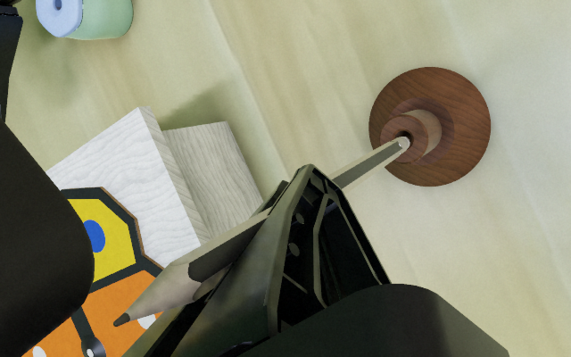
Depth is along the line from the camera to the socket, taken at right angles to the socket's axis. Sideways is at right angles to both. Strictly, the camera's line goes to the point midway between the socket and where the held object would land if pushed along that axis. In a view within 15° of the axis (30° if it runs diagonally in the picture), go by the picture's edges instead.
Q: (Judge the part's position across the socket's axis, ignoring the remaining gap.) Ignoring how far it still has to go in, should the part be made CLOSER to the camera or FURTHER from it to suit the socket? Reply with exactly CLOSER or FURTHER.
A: FURTHER
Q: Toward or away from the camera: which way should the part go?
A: Away from the camera
